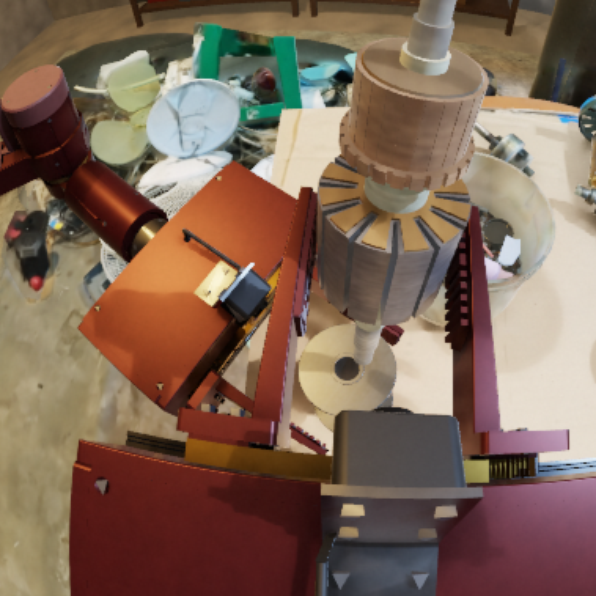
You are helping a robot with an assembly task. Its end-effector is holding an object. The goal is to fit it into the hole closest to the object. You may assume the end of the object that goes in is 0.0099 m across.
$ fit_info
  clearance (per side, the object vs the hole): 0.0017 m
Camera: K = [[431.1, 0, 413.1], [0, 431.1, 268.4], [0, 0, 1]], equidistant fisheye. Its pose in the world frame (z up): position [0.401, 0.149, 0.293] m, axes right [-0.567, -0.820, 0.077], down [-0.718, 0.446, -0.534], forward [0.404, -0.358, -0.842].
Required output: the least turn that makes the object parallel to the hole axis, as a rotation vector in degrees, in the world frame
[-7, 1, 0]

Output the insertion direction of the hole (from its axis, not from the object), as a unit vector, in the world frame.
[0.00, 0.00, -1.00]

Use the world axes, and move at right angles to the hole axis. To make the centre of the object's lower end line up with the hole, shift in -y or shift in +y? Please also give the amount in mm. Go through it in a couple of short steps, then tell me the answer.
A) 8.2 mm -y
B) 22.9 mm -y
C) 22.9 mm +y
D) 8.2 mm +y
Move right ≈ -9.2 mm, along [-0.41, -0.91, 0.00]
Move away from the camera ≈ 0.3 mm, along [0.91, -0.41, 0.00]
y: -9.2 × -0.91 + 0.3 × -0.41 = 8.2 mm
=> D

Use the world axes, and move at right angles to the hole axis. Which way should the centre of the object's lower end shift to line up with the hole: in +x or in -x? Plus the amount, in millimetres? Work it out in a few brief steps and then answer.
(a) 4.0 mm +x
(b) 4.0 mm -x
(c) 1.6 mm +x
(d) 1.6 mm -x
Move right ≈ -9.2 mm, along [-0.41, -0.91, 0.00]
Move away from the camera ≈ 0.3 mm, along [0.91, -0.41, 0.00]
x: -9.2 × -0.41 + 0.3 × 0.91 = 4.0 mm
=> a

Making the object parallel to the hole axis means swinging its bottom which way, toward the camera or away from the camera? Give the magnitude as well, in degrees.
Away, 2°

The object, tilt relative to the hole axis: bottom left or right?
Left

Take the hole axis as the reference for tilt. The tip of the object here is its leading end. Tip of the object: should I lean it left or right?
Right.

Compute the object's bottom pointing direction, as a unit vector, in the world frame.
[0.01, 0.12, -0.99]
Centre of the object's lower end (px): (362, 357)
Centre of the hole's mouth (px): (347, 368)
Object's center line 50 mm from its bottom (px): (371, 310)
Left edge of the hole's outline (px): (334, 370)
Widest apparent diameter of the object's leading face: 19 px
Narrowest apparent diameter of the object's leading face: 17 px
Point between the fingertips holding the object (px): (386, 215)
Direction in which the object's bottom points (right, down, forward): [-0.18, 0.57, 0.80]
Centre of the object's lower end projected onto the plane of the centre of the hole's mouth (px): (363, 366)
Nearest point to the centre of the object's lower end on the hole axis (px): (345, 359)
